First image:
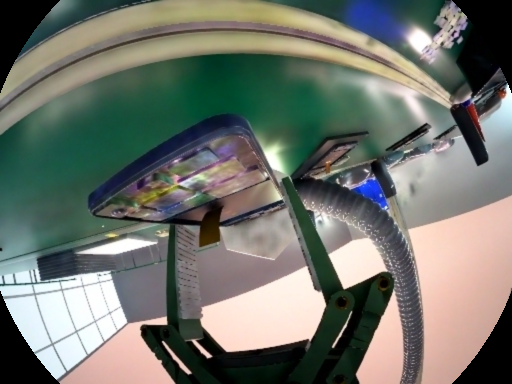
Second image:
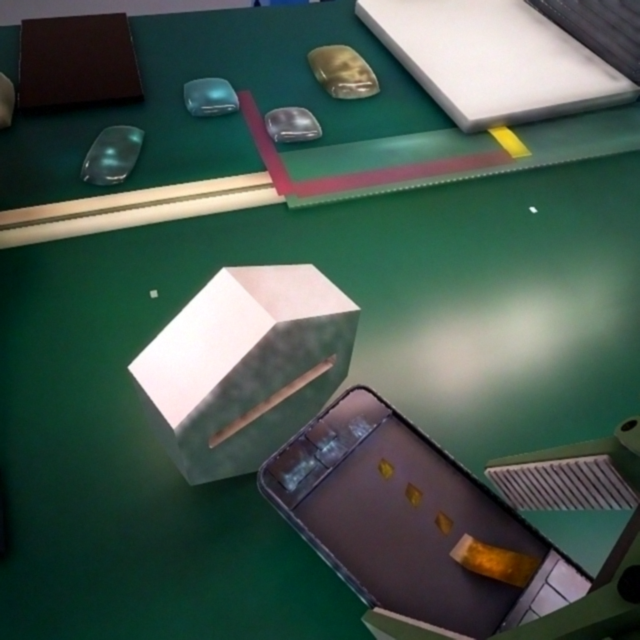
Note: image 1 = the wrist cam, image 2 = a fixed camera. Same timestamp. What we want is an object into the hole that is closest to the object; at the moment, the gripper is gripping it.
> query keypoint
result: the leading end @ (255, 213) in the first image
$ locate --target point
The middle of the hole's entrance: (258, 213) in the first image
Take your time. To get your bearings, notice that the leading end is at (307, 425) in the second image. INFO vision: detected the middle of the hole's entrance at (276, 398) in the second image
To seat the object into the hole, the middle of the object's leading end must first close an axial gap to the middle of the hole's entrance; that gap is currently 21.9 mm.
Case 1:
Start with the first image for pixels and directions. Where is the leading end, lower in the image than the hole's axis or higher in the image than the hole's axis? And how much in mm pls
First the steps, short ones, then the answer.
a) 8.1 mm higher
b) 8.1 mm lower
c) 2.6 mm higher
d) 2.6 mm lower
Leading end at (255, 213), hole at (258, 213)
Gap along the axis ≈ 21.9 mm
Pushed straight in, it lands at (257, 215)
Its miss has a component of 2.1 px toward the bottom of the picture
Scale that way ≈ 0.8 px/mm
Offset = 2.1 / 0.8 = 2.6 mm
=> d

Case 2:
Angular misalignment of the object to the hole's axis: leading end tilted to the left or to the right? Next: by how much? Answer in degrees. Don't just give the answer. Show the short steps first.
Leading end at (255, 213)
50 mm back along its center line: (242, 209)
If it were straight, that would be at (248, 209)
The difference has a component of 5.9 px to the left
At about 1.14 px/mm, that's 5.9 / 1.14 = 5.2 mm
Its back end leans asin(5.2 / 50) = 6° that way, so its leading end points to the right
=> 6° right
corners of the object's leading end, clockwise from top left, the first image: (228, 220), (281, 200), (284, 206), (229, 226)
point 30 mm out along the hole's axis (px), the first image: (255, 210)
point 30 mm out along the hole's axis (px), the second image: (314, 442)
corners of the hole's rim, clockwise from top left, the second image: (207, 438), (336, 352), (334, 364), (209, 449)
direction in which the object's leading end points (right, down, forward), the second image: [-0.72, -0.59, 0.37]
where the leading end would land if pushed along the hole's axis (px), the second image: (279, 394)

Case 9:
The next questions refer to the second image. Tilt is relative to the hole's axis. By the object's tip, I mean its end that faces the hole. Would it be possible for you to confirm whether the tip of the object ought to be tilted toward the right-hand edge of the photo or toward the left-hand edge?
It ought to be tilted toward the right-hand edge.

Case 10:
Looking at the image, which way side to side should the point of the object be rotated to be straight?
Right
